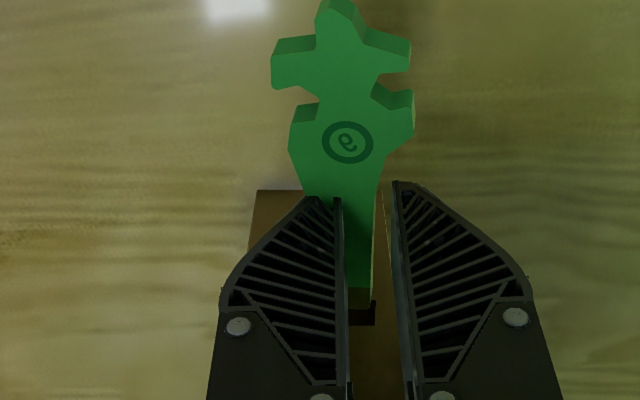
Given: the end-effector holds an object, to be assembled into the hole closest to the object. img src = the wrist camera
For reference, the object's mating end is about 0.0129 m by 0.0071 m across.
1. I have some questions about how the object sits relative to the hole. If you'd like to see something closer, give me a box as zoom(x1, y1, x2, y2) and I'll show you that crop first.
zoom(220, 120, 450, 350)
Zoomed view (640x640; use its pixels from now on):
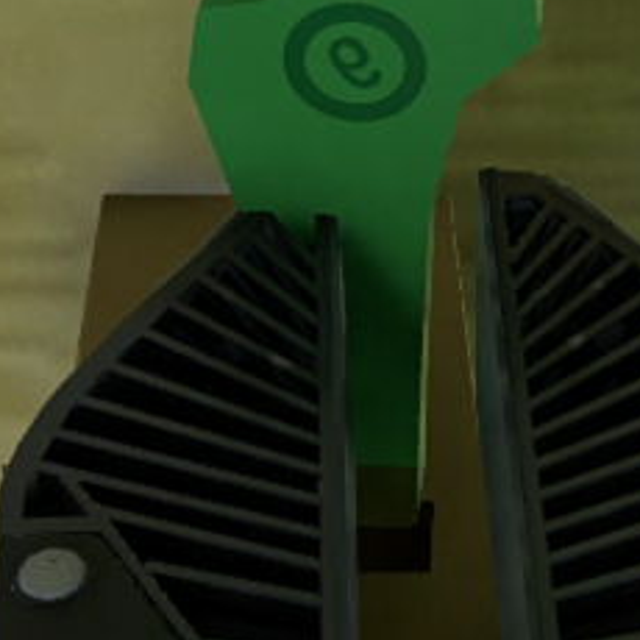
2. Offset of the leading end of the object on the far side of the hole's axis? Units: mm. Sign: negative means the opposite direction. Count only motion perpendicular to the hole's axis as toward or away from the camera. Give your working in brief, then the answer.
Leading end at (349, 503), hole at (350, 535)
Gap along the axis ≈ 4.4 mm
Pushed straight in, it lands at (348, 540)
Its miss has a component of 4.4 px closer to the camera
Scale that way ≈ 6.6 px/mm
Offset = 4.4 / 6.6 = 0.7 mm
So: -0.7
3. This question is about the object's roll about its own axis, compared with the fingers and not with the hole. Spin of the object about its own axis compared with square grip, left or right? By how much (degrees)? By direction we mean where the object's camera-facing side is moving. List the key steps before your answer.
Across its leading end, its midline runs from (286, 497) to (412, 509)
Square in the fingers, that would run from (285, 504) to (412, 502)
So it's rolled about 8° left
So: left, 8°
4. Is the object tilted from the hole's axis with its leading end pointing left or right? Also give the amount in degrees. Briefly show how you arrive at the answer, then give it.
Leading end at (349, 503)
50 mm back along its center line: (346, 76)
If it were straight, that would be at (358, 24)
The difference has a component of 11.3 px left
At about 12.29 px/mm, that's 11.3 / 12.29 = 0.9 mm
Its tail end leans asin(0.9 / 50) = 1° that way, so its leading end points right
So: right, 1°
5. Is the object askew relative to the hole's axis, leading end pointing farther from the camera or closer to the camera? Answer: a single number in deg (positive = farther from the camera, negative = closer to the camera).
10
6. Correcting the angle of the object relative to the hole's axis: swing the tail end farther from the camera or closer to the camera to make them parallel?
farther
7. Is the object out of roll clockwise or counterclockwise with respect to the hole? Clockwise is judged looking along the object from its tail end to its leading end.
clockwise
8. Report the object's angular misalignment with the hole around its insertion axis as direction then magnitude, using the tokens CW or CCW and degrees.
CW 8
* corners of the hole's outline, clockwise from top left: (264, 500), (433, 501), (440, 572), (263, 572)
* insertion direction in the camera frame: [0.00, 0.86, 0.51]
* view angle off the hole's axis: 51°
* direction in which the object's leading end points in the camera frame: [0.03, 0.77, 0.64]
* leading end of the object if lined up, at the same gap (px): (351, 499)
